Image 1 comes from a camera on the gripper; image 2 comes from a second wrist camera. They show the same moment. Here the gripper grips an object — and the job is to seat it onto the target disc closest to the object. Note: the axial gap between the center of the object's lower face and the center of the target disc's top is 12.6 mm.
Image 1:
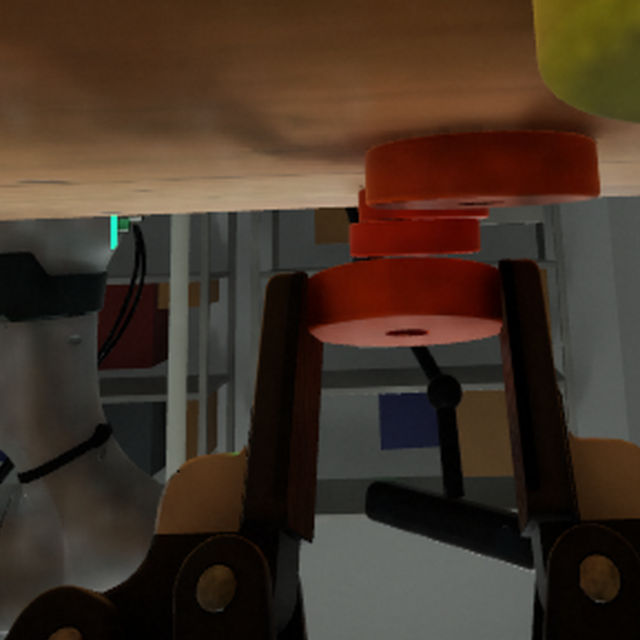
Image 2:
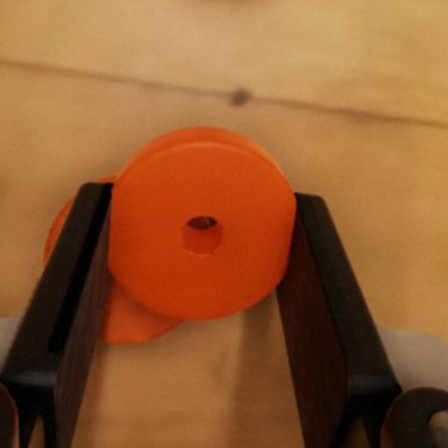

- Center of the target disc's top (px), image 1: (481, 203)
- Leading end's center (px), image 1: (405, 280)
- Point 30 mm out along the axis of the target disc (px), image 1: (492, 397)
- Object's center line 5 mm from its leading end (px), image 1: (406, 308)
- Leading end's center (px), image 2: (201, 212)
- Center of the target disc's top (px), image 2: (130, 259)
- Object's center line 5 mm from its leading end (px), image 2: (201, 224)
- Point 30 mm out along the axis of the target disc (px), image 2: (111, 322)
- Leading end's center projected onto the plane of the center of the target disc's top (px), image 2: (198, 200)
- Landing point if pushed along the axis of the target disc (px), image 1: (403, 210)

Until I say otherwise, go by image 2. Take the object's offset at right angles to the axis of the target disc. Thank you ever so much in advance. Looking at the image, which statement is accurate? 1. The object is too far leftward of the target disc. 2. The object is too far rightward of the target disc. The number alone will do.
2

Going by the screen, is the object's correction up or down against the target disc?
The correction is down on the screen.

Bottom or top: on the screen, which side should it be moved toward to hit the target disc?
bottom

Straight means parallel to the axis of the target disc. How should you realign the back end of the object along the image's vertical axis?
Tilt it up

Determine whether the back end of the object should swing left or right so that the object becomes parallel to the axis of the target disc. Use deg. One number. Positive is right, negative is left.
2

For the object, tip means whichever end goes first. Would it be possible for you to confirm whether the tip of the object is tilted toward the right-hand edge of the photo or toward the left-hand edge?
It is tilted toward the right-hand edge.

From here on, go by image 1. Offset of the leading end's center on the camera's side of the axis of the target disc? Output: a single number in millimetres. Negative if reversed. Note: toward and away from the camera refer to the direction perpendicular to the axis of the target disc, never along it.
-14.2
